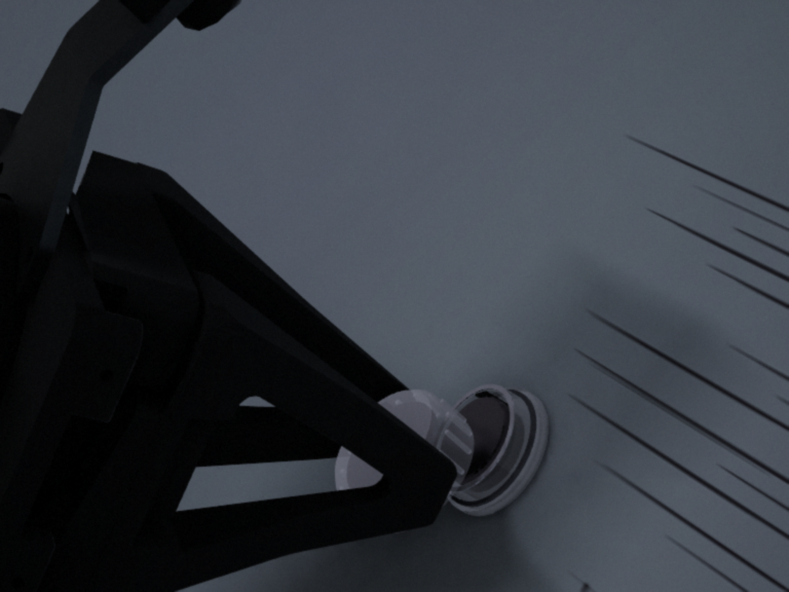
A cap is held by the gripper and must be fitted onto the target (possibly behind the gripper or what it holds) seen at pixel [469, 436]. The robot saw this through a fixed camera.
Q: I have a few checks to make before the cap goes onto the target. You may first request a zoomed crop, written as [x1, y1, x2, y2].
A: [260, 272, 580, 592]
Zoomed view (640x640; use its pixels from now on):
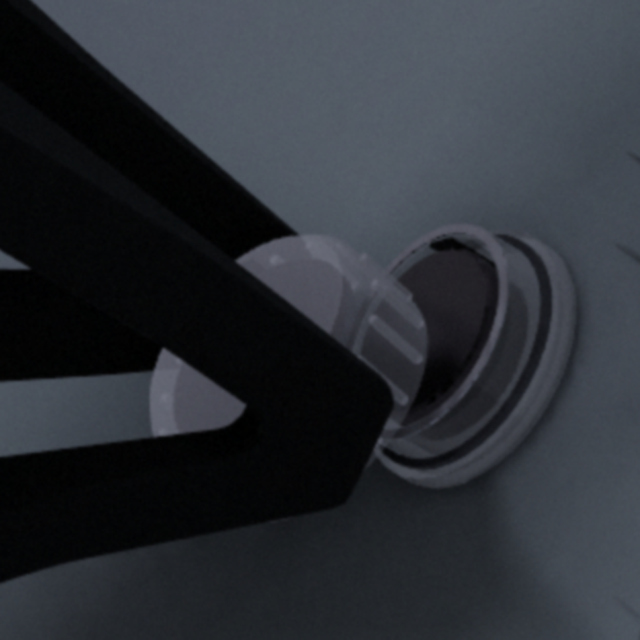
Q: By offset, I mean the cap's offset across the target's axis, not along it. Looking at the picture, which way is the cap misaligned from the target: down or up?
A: Down
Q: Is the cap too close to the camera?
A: No.
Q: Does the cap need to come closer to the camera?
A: Yes.
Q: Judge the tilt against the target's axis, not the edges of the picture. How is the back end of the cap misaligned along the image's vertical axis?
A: Tilted up
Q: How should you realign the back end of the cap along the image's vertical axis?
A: Tilt it down
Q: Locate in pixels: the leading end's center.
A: (319, 404)
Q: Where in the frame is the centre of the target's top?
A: (419, 328)
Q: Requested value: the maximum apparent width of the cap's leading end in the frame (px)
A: 288 px
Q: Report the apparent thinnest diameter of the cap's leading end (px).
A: 155 px
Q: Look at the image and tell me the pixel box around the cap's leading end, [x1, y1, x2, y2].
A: [211, 285, 430, 525]
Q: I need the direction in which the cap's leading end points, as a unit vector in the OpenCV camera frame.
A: [0.64, 0.58, 0.50]
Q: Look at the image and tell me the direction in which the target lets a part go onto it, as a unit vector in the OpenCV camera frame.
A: [0.73, 0.45, 0.52]
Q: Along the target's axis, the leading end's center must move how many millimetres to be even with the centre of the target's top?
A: 4 mm
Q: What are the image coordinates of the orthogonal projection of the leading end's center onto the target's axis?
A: (394, 314)
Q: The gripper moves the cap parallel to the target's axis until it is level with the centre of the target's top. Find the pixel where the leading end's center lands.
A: (344, 418)
